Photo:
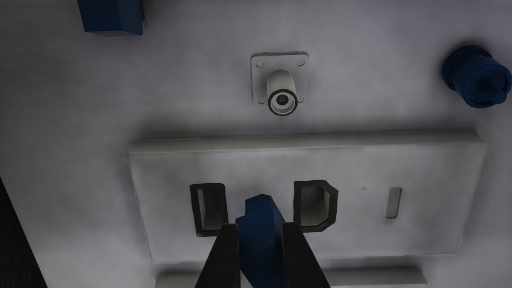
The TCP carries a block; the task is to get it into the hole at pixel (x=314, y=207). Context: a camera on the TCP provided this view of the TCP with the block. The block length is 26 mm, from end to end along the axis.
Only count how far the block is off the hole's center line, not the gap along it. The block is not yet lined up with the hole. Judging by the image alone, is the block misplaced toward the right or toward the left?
Toward the left
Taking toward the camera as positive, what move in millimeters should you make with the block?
-9 mm
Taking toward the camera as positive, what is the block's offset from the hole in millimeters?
9 mm
